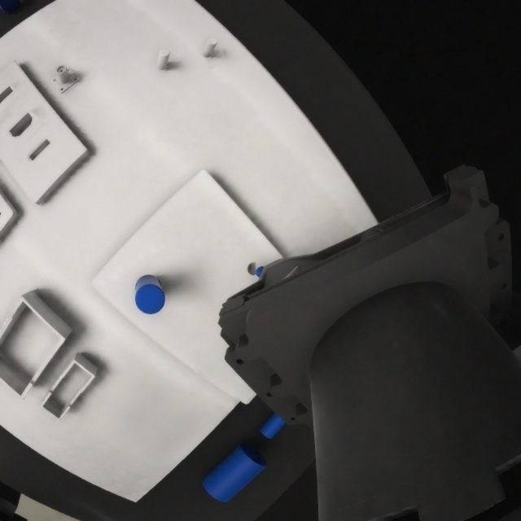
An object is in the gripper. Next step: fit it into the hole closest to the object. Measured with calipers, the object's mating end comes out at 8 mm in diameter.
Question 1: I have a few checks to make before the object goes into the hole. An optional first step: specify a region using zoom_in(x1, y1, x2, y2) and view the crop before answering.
zoom_in(200, 220, 300, 320)
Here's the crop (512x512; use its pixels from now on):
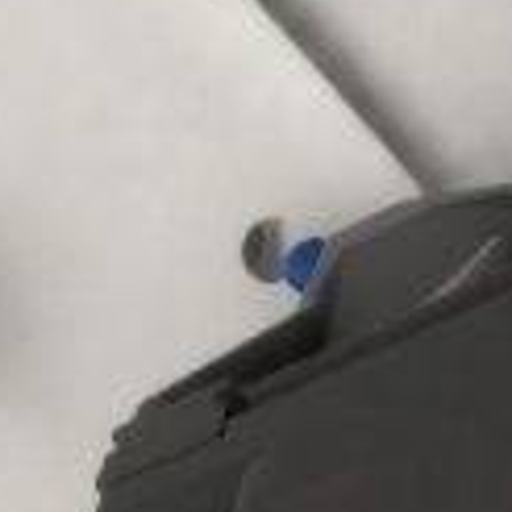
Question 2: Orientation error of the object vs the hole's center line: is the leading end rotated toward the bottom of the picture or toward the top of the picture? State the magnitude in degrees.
Unclear from this view: probably between 30° up and 11° down. I'd look again from closer, or from another side.
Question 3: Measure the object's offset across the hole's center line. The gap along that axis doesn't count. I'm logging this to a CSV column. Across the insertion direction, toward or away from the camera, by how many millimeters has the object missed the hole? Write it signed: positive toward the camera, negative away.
-4
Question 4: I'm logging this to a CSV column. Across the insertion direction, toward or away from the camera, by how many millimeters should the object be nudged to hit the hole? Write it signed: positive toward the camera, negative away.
4
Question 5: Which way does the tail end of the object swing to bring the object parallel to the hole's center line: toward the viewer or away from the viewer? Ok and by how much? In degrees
Unclear from this view: probably between 36° toward and 6° away. A closer look or another angle would help.
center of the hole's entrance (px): [273, 250]
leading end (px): [310, 265]
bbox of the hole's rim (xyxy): [243, 218, 302, 282]
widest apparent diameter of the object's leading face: 59 px
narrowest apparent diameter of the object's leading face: 51 px
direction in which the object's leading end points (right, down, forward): [-0.44, -0.16, 0.88]
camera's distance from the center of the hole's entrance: 19.1 cm
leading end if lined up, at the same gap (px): [286, 253]
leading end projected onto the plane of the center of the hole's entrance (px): [296, 262]
